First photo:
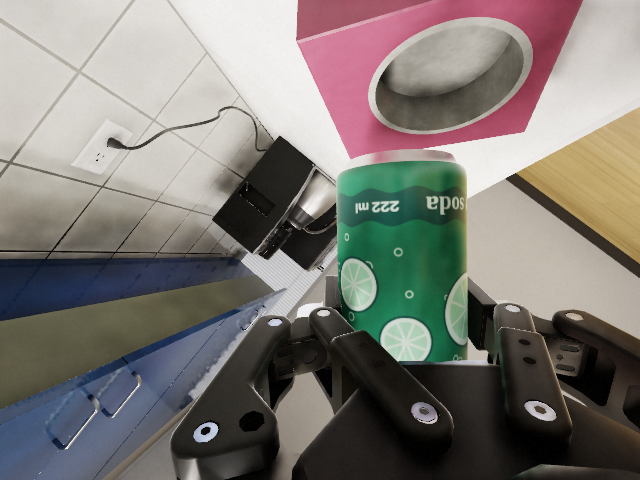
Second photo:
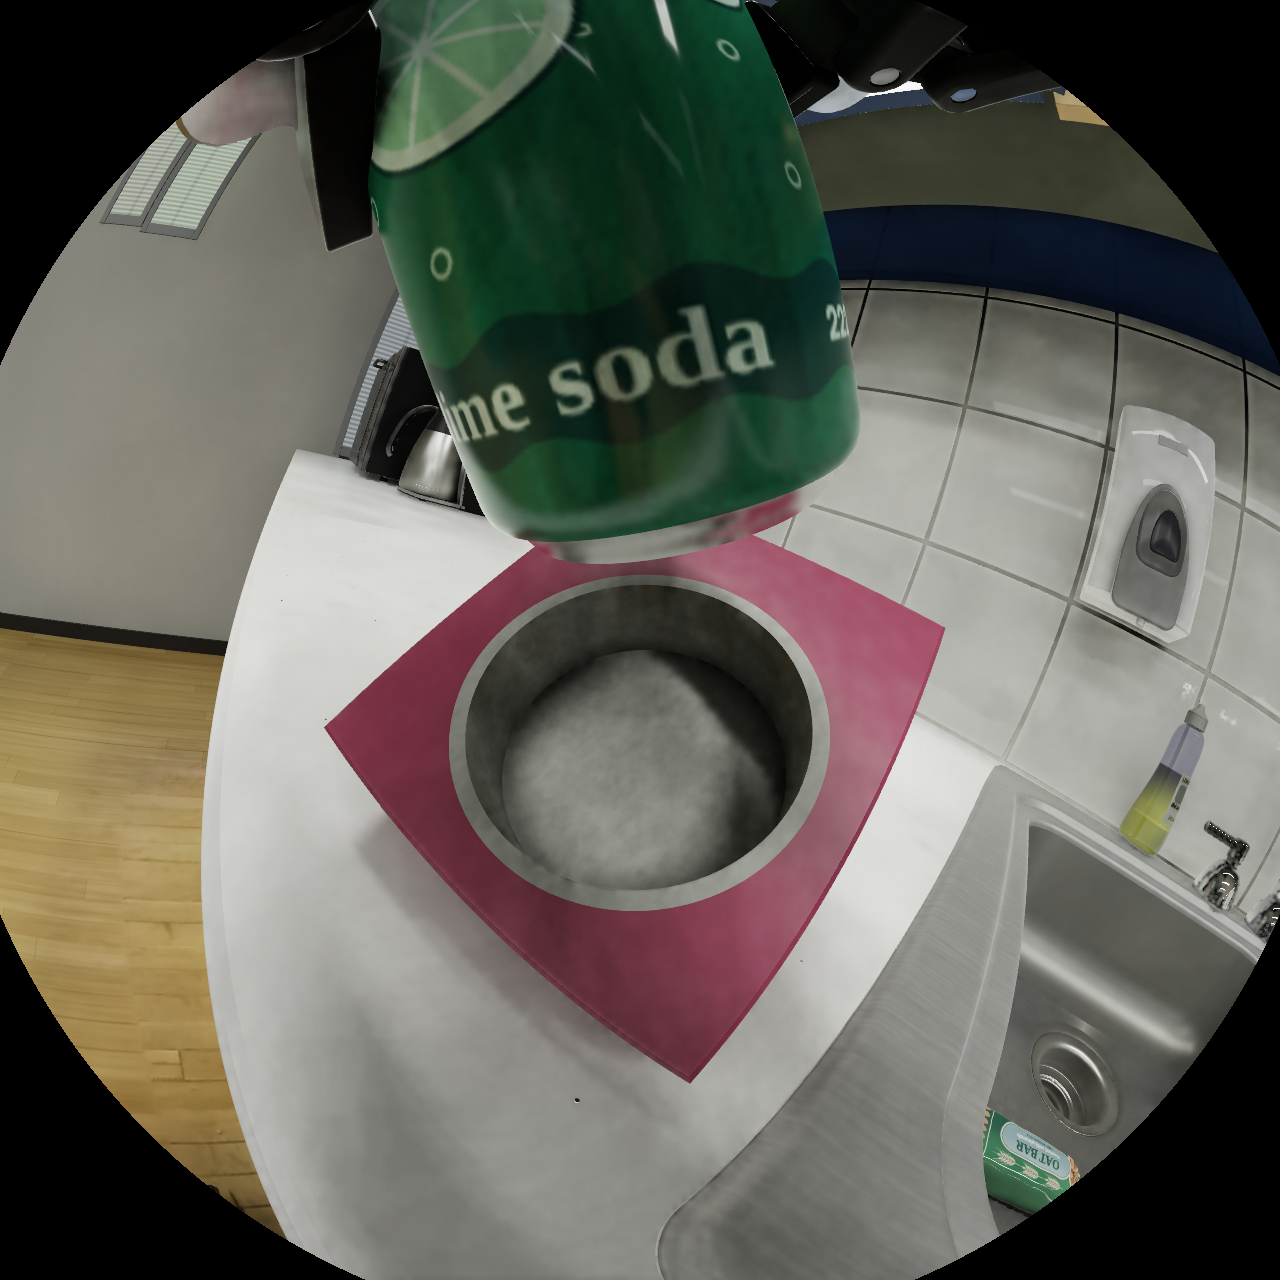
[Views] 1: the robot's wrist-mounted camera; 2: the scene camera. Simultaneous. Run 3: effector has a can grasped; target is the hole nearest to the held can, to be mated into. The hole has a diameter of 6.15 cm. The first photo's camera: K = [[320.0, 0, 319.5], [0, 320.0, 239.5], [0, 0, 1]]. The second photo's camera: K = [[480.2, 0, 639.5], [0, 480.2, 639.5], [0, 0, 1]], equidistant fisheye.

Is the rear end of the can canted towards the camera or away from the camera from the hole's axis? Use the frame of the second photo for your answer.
Away
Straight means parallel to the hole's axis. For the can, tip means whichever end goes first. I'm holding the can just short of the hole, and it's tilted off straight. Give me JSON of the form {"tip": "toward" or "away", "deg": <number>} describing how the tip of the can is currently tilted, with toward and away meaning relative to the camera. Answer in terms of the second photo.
{"tip": "toward", "deg": 15}
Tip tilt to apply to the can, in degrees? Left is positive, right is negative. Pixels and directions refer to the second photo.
+11°
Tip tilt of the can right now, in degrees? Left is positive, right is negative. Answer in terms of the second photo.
-11°
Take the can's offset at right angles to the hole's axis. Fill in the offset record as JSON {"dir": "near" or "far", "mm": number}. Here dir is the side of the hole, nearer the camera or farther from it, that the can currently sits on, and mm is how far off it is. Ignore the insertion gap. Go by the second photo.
{"dir": "far", "mm": 22.2}
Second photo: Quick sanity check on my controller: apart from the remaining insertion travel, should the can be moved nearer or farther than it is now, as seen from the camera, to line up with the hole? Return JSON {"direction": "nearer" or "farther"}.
{"direction": "nearer"}
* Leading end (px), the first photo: (398, 161)
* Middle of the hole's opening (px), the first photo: (444, 88)
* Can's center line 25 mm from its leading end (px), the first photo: (398, 214)
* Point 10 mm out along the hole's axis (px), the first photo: (446, 107)
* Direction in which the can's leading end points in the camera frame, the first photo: [-0.02, -1.00, -0.03]
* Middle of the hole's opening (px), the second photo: (635, 710)
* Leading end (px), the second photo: (677, 490)
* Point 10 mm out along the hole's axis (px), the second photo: (631, 677)
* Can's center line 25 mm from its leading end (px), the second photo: (637, 337)
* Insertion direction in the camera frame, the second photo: [0.06, 0.63, 0.77]
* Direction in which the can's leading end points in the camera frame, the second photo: [0.26, 0.78, 0.57]
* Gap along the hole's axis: 28.9 mm
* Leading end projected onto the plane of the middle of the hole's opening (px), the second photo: (678, 612)
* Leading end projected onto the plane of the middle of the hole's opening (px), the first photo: (394, 109)
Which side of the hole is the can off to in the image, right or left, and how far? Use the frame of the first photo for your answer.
Left, 22.9 mm
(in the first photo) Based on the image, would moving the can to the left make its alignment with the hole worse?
Yes
